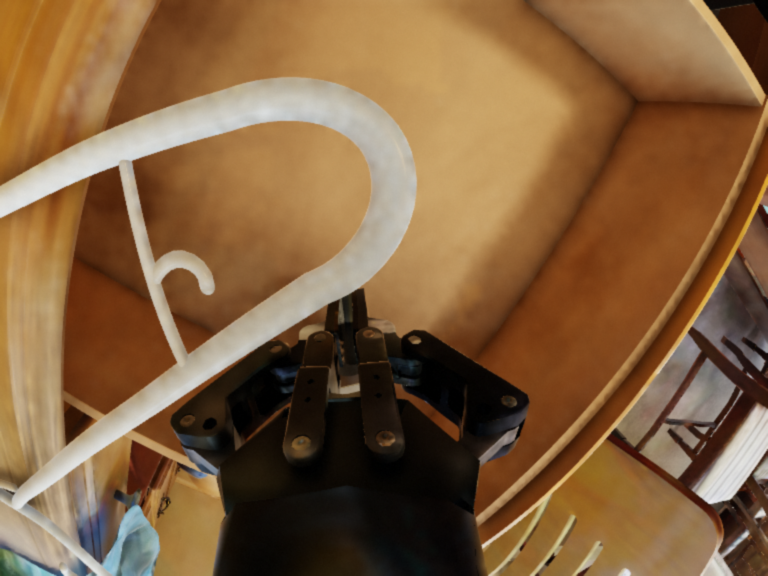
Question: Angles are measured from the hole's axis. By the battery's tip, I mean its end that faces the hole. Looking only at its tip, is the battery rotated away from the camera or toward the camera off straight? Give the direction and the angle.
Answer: Toward the camera, 5°

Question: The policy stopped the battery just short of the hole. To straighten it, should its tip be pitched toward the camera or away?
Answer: Its tip should be pitched away from the camera.

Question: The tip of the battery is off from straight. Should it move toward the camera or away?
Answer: away

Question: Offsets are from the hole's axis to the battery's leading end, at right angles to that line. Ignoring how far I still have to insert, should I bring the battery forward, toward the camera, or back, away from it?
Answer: I should bring it forward.

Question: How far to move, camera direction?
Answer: 2.1 mm toward the camera.

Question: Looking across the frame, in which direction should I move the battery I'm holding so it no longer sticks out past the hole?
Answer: To the left.

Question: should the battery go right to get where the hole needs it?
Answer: no

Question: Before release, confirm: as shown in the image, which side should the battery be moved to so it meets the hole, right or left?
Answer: Left
